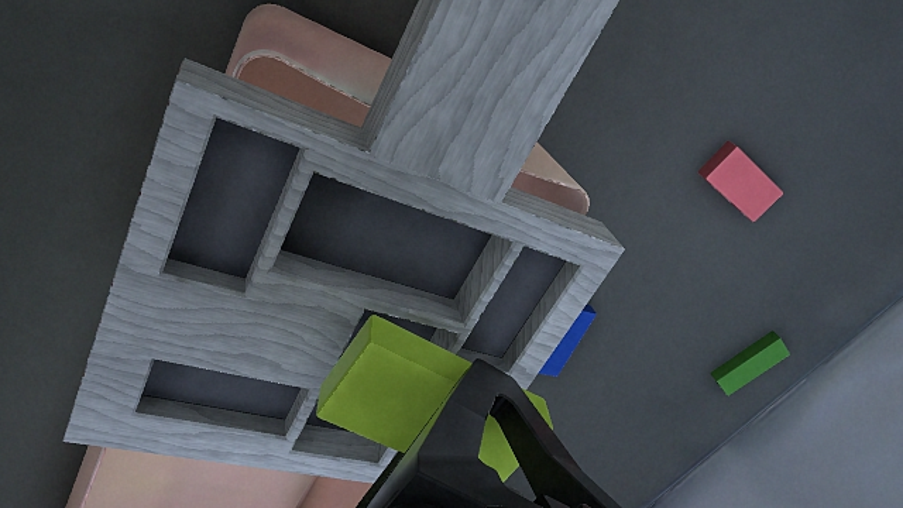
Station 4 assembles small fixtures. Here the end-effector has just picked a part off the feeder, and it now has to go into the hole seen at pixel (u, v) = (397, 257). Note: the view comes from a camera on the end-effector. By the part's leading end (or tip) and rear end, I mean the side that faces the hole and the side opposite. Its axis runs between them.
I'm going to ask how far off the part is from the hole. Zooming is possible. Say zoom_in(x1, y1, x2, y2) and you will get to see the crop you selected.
zoom_in(230, 98, 640, 508)
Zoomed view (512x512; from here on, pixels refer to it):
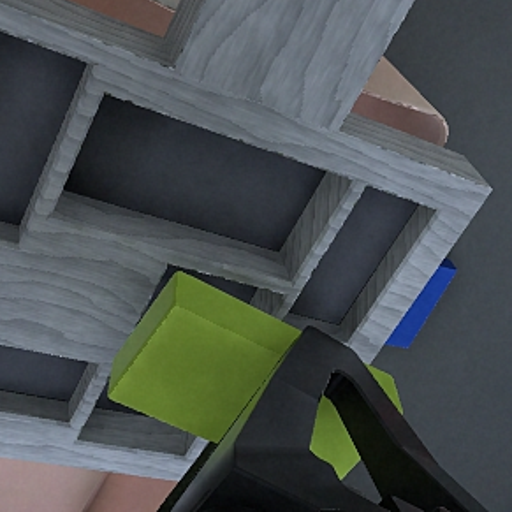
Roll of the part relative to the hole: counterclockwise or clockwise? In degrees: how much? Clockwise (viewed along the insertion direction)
7 degrees clockwise
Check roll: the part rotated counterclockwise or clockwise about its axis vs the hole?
Clockwise
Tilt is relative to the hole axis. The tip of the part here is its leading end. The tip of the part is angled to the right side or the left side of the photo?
It is angled to the right side.
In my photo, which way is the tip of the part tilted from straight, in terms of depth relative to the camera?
Away from the camera
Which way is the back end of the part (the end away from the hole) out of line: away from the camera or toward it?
Toward it
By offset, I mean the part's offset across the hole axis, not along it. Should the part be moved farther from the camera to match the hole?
No
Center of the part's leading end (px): (256, 366)
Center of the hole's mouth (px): (208, 199)
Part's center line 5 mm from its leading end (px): (257, 381)
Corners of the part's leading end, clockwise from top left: (177, 266), (394, 374), (323, 452), (111, 358)
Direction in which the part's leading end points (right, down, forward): [-0.07, -0.48, 0.87]
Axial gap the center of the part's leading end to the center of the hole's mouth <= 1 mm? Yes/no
No
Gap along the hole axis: 19.9 mm
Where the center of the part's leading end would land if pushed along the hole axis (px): (239, 309)
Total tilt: 10 degrees
